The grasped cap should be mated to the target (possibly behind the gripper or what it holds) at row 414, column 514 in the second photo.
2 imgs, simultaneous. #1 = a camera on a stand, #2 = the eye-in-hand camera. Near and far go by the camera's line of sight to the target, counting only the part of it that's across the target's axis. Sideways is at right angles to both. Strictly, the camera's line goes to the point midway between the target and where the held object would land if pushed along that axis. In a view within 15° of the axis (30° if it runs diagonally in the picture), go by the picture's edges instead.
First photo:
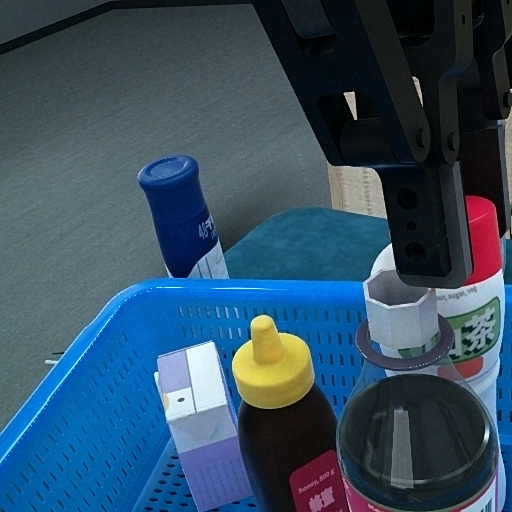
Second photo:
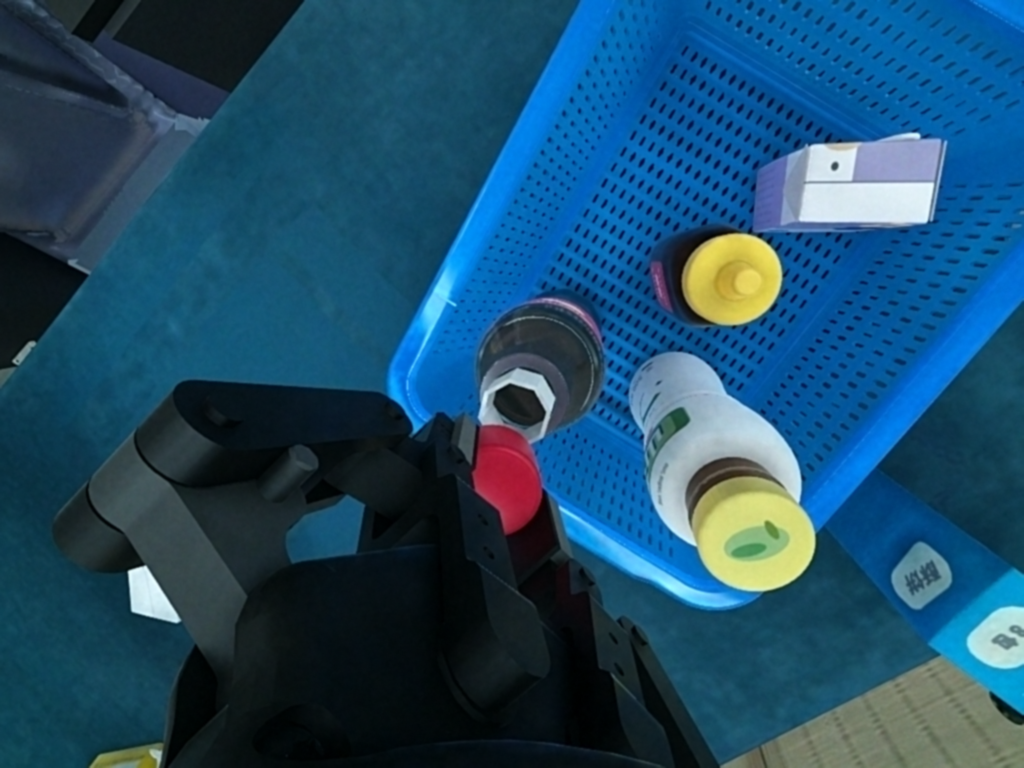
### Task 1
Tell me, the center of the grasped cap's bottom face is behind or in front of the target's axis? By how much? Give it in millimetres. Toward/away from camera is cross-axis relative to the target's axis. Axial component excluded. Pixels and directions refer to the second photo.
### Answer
Behind, 18.2 mm

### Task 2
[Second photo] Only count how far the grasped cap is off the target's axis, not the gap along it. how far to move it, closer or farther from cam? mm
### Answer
closer, 18.2 mm
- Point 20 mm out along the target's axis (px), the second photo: (503, 433)

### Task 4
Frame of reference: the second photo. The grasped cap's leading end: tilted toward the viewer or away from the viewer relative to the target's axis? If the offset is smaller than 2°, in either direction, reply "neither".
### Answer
Away

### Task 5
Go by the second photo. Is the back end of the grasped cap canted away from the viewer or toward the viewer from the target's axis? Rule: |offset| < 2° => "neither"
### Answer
Toward

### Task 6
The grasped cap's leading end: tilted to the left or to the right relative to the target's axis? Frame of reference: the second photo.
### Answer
Left

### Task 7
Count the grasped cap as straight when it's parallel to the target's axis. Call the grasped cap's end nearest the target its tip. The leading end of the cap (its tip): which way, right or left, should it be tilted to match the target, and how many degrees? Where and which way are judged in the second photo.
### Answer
Right, 11°
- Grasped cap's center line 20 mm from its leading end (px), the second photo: (492, 493)
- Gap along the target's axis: 5.8 mm
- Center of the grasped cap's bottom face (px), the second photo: (491, 467)
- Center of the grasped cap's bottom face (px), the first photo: (453, 268)
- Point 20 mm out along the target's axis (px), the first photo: (393, 236)
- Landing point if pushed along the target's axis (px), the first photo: (454, 282)
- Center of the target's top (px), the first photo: (398, 286)
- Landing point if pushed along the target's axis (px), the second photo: (495, 461)
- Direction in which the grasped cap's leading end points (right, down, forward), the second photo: [-0.05, -0.23, 0.97]
